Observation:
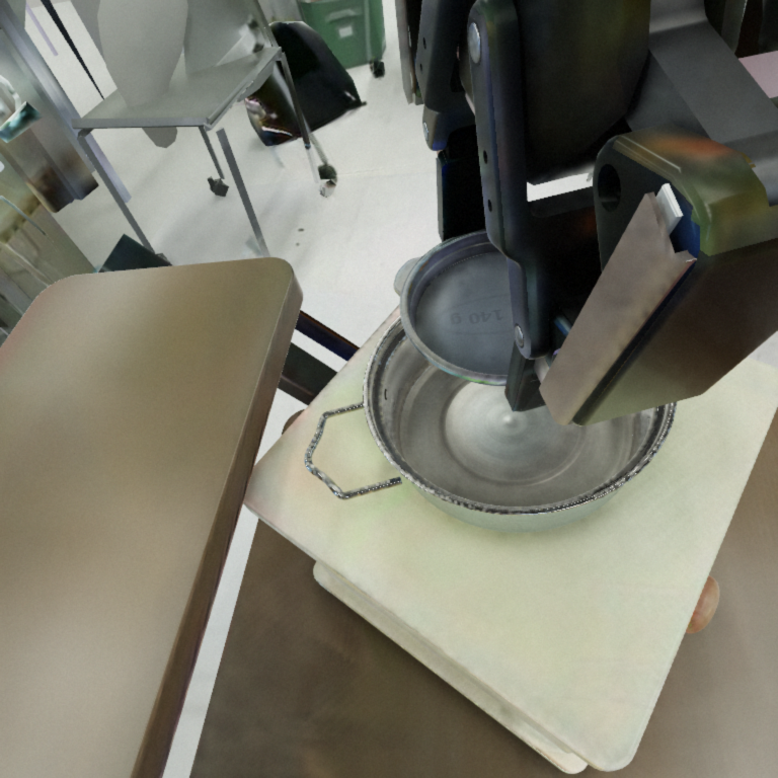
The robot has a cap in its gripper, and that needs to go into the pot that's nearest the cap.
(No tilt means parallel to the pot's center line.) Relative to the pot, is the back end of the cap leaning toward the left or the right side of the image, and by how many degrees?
Toward the right side, 3 degrees

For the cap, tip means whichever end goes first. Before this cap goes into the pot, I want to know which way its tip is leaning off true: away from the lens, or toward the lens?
Away from the lens

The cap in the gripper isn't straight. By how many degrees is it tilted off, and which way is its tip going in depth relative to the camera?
4°, tip away from the camera

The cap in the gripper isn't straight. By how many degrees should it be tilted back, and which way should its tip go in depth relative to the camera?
4°, tip toward the camera

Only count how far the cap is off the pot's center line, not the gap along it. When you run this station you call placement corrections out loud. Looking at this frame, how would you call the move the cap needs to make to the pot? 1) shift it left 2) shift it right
2

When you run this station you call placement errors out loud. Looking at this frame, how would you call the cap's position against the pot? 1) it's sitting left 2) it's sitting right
1

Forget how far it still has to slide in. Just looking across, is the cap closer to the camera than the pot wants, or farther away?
farther away
